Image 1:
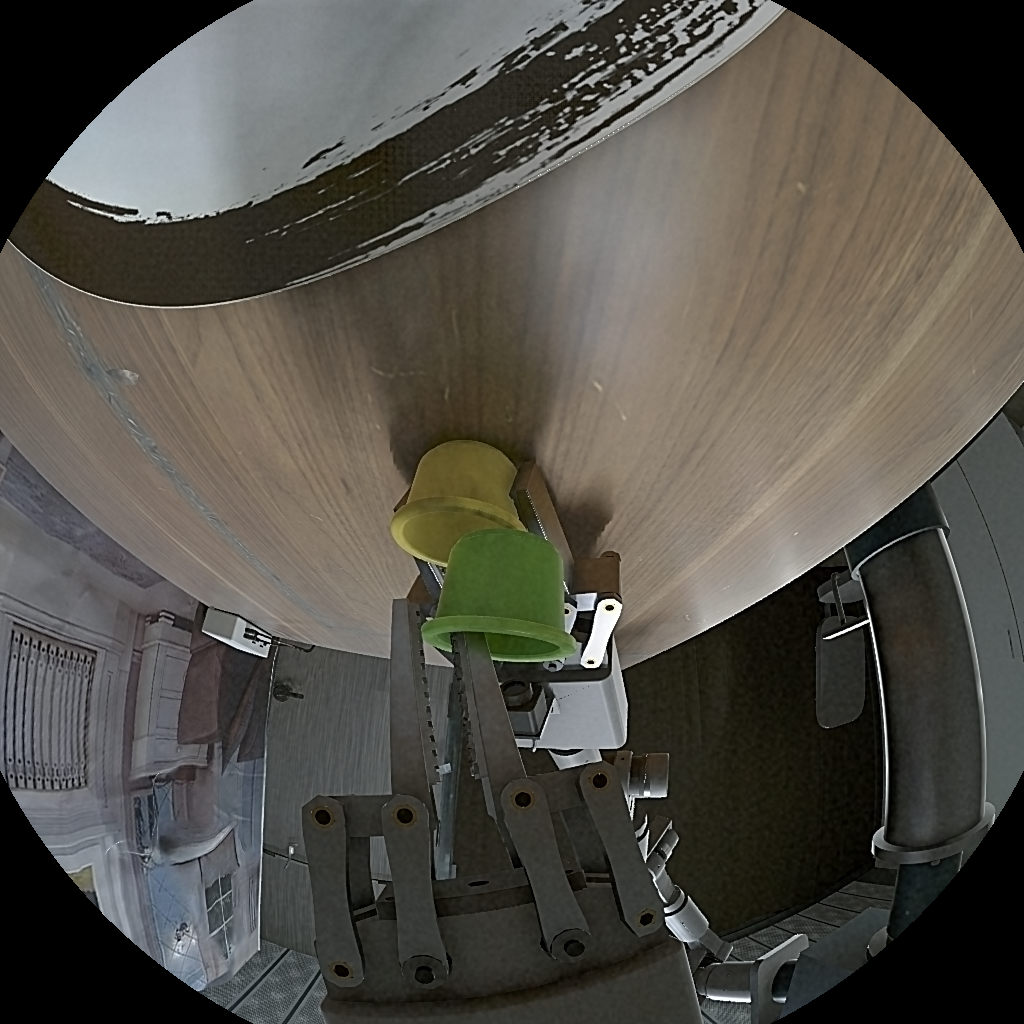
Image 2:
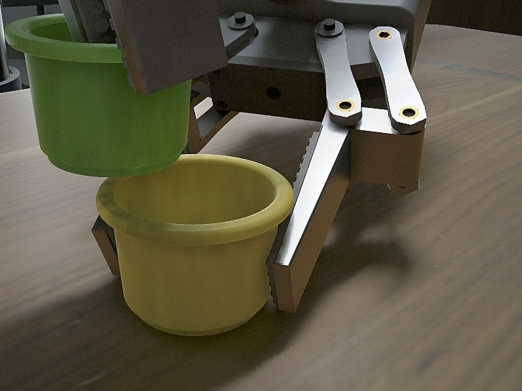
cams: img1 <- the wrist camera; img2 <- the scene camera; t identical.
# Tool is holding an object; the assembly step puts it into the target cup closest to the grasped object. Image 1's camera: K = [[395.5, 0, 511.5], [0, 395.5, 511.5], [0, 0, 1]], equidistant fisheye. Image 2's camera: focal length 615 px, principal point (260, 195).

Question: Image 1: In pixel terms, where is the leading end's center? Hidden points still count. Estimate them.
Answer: (507, 552)
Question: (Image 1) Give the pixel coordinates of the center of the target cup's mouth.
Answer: (458, 542)
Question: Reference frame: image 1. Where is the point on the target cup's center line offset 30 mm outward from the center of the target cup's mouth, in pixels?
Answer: (448, 616)
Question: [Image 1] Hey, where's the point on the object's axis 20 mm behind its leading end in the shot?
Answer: (501, 606)
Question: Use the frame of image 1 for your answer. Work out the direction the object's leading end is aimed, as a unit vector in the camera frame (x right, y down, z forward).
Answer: [0.09, -0.85, 0.52]
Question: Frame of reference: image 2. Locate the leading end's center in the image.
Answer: (115, 152)
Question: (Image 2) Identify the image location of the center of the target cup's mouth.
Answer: (196, 187)
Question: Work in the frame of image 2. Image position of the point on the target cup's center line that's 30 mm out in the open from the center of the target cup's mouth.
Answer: (195, 81)
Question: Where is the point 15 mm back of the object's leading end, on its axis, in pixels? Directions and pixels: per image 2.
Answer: (113, 100)
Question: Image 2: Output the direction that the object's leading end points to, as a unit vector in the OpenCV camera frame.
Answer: [-0.06, 0.91, 0.42]
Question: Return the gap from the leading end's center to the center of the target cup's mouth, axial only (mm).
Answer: 8 mm
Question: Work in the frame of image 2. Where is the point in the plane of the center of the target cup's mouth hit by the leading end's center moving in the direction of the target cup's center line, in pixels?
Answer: (117, 180)
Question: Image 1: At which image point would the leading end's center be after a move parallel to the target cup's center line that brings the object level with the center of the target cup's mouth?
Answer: (508, 531)
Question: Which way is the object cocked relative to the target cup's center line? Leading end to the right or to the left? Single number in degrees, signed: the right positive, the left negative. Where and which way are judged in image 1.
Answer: 1
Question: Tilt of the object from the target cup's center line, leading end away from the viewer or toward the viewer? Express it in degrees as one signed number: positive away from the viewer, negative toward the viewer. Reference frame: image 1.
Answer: 0
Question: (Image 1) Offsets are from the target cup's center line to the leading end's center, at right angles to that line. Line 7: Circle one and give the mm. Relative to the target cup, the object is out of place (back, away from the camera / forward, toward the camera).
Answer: Forward, toward the camera, 13 mm
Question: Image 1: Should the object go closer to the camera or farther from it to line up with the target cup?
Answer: Farther
